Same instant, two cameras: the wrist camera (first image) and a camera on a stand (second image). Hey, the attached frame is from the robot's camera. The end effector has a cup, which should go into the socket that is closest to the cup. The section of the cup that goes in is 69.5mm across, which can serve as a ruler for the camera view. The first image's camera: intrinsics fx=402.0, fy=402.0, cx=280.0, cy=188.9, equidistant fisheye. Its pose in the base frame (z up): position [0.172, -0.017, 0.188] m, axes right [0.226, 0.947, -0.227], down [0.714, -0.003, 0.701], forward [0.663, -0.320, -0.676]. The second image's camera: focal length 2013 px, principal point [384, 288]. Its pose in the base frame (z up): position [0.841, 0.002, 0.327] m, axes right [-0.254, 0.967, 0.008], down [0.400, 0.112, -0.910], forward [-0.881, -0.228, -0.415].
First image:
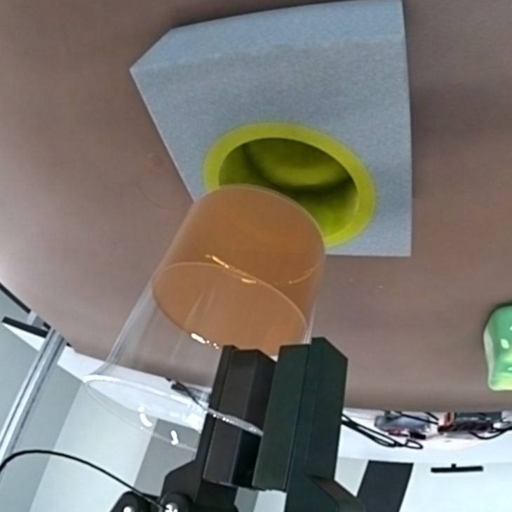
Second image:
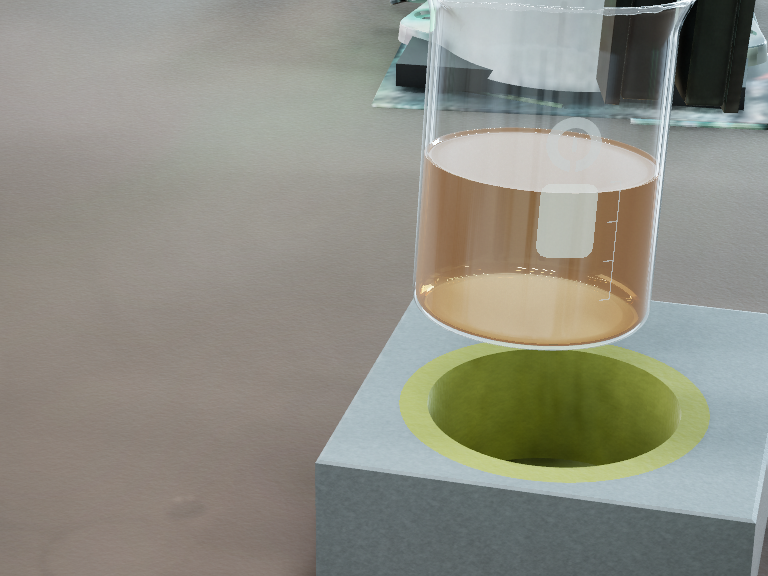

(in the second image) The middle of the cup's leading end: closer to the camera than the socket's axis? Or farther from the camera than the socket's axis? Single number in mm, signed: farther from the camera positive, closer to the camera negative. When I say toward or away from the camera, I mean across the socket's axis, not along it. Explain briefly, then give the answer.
The second image: leading end at [529, 312], socket at [554, 404]
The first image: leading end at [256, 236], socket at [286, 194]
Let g be the gap along the axis, d the offset away from the second image's camera, and s the offset to the right in the second image
s ≈ -8.4 mm
In the second image it looks 26.6 mm out along the axis: 0.89 g + 0.46 d = 26.6
In the first image it looks 23.3 mm out along the axis: 0.74 g - 0.56 d - 0.37 s = 23.3
Solving: g = 28.8 mm, d = 2.0 mm
Final answer: 2.0

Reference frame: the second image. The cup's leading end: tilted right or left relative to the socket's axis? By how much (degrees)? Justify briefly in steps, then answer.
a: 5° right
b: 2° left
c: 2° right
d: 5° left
Leading end at [529, 312]
50 mm back along its center line: [543, 148]
If it were straight, that would be at [536, 152]
The difference has a component of 7.0 px right
At about 3.53 px/mm, that's 7.0 / 3.53 = 2.0 mm
Its rear end leans asin(2.0 / 50) = 2° that way, so its leading end points left
Final answer: b

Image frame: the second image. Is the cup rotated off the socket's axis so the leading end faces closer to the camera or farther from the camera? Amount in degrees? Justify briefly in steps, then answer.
If it were straight, the cup would be seen about 65° from end-on
It's seen about 70° from end-on
Its rear end leans 70 - 65 = 5° farther from the camera, so its leading end points closer to the camera
Final answer: 5° closer

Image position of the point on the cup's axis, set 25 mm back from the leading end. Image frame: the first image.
[241, 276]

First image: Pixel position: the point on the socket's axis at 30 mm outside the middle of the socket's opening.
[273, 239]

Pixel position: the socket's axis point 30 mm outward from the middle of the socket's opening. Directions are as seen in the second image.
[558, 313]

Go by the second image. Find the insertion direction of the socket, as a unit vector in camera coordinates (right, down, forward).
[-0.01, 0.91, 0.42]

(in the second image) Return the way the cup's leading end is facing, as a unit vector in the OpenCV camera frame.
[-0.06, 0.94, 0.33]

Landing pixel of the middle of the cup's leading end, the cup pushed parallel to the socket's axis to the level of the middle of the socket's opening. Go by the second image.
[526, 399]

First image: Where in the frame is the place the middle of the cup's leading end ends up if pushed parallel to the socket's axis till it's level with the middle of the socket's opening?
[270, 193]
